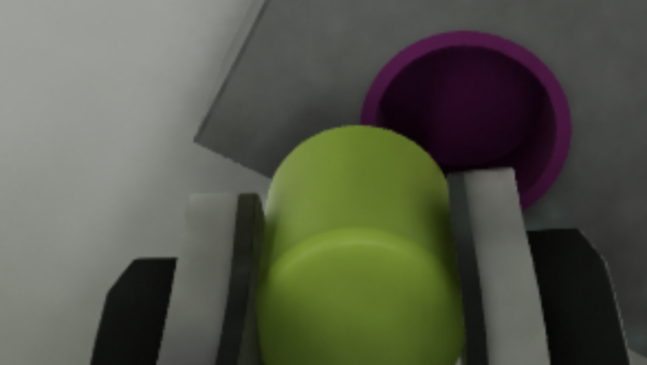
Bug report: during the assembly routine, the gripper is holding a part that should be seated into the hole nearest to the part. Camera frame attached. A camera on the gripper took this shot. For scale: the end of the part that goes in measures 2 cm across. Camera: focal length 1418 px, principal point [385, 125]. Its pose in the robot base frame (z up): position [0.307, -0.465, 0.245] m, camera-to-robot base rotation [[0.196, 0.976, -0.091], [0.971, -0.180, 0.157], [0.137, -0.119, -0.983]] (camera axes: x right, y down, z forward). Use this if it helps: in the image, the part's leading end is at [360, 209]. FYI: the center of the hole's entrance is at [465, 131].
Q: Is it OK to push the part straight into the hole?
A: Not yet. Shift the part 0.012 m to the right and 0.001 m toward the viewer. Then push it straight in.
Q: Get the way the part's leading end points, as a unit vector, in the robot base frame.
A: [-0.46, 0.22, -0.86]
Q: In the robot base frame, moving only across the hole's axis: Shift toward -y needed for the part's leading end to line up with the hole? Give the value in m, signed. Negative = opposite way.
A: -0.012
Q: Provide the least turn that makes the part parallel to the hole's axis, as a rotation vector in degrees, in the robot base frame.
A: [0, -1, 0]
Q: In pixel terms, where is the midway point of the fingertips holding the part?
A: [359, 244]
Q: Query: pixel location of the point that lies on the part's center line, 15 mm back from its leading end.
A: [355, 278]
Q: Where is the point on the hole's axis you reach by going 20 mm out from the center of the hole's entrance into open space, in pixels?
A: [472, 201]
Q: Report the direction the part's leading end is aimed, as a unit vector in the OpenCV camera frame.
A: [0.01, -0.38, 0.92]
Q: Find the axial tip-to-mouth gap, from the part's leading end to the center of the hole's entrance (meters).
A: 0.020
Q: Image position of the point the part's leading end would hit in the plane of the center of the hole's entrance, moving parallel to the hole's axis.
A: [365, 138]
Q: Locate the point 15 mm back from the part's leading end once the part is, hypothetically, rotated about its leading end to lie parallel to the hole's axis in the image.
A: [355, 276]
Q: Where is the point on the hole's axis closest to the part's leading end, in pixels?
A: [472, 201]
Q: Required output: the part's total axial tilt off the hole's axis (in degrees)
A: 1
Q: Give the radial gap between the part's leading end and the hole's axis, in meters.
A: 0.012
